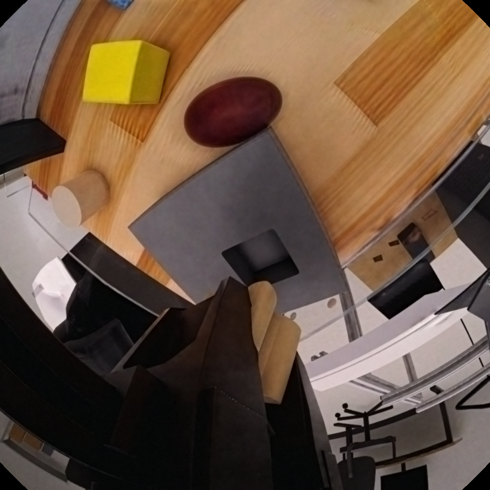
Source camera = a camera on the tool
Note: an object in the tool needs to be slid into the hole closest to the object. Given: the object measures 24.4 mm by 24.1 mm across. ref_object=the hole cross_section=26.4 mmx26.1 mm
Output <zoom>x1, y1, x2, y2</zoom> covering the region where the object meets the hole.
<zoom>190, 160, 390, 360</zoom>
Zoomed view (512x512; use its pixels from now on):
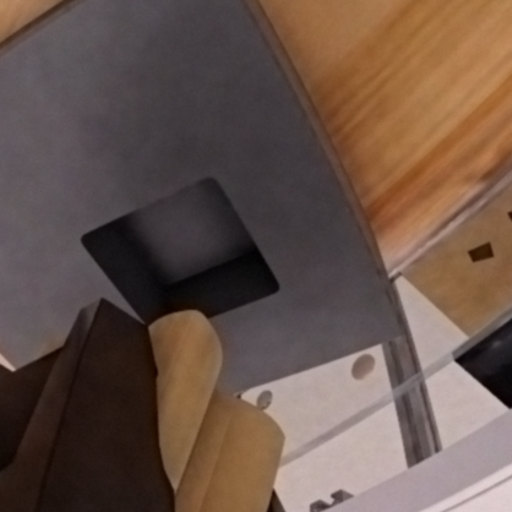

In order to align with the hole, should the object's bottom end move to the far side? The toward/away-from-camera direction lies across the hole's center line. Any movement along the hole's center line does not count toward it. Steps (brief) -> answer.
Leading end at (164, 392), hole at (181, 264)
Gap along the axis ≈ 31.6 mm
Pushed straight in, it lands at (184, 246)
Its miss has a component of 18.9 px to the near side
Scale that way ≈ 4.74 px/mm
Offset = 18.9 / 4.74 = 4.0 mm
Answer: Yes

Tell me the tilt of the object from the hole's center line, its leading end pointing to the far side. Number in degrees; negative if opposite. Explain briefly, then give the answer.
Leading end at (164, 392)
10 mm back along its center line: (136, 456)
If it were straight, that would be at (154, 457)
The difference has a component of 3.3 px to the far side
At about 4.63 px/mm, that's 3.3 / 4.63 = 0.7 mm
Its tail end leans asin(0.7 / 10) = 4° that way, so its leading end points to the near side
Answer: -4

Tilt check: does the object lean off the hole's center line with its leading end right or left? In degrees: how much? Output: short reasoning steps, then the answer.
Leading end at (164, 392)
10 mm back along its center line: (136, 456)
If it were straight, that would be at (154, 457)
The difference has a component of 18.3 px left
At about 8.76 px/mm, that's 18.3 / 8.76 = 2.1 mm
Its tail end leans asin(2.1 / 10) = 12° that way, so its leading end points right
Answer: 12° right
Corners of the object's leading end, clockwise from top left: (40, 339), (200, 305), (290, 439), (139, 451)
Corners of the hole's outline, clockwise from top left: (76, 237), (212, 173), (283, 290), (155, 337)
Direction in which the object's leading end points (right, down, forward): [0.34, -0.56, 0.75]
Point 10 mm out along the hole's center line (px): (176, 303)
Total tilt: 13°
